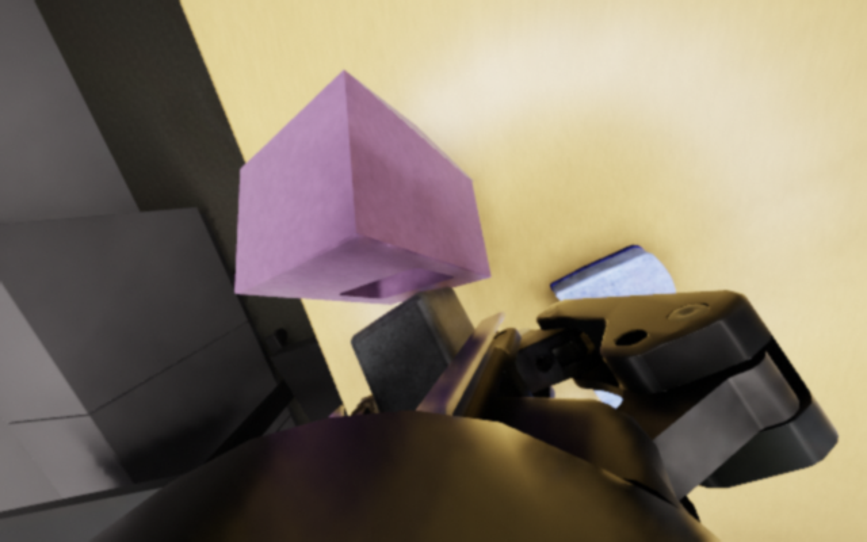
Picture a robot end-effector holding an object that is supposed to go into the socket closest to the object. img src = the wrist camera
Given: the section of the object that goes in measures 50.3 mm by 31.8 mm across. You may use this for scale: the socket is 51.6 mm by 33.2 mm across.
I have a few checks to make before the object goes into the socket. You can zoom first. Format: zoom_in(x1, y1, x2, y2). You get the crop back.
zoom_in(270, 190, 510, 430)
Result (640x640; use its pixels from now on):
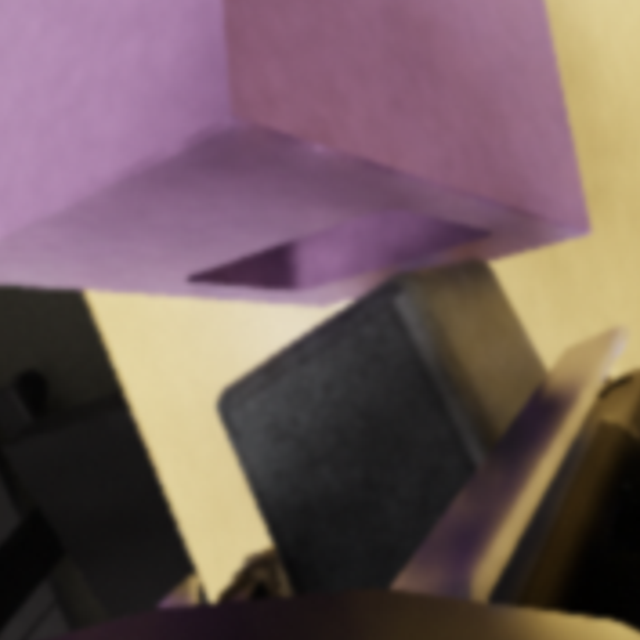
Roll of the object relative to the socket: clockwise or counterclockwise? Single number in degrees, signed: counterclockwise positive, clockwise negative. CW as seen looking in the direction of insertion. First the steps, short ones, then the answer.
Across its leading end, its midline runs from (264, 373) to (444, 258)
Matched to the socket, that would run from (264, 373) to (443, 258)
So it's rolled about 0°
=> 0
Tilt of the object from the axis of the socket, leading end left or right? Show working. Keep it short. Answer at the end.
Leading end at (347, 320)
30 mm back along its center line: (421, 473)
If it were straight, that would be at (366, 492)
The difference has a component of 57.1 px right
At about 5.79 px/mm, that's 57.1 / 5.79 = 9.9 mm
Its back end leans asin(9.9 / 30) = 19° that way, so its leading end points left
=> Left
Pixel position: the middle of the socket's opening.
(338, 257)
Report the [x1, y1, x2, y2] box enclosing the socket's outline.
[175, 206, 499, 292]
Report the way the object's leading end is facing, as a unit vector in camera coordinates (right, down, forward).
[-0.46, -0.86, 0.21]
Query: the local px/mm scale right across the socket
5.4
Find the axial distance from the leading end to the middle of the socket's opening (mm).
12.1 mm
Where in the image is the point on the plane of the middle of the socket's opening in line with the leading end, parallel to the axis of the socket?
(340, 256)
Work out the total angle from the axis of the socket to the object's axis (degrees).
19 degrees
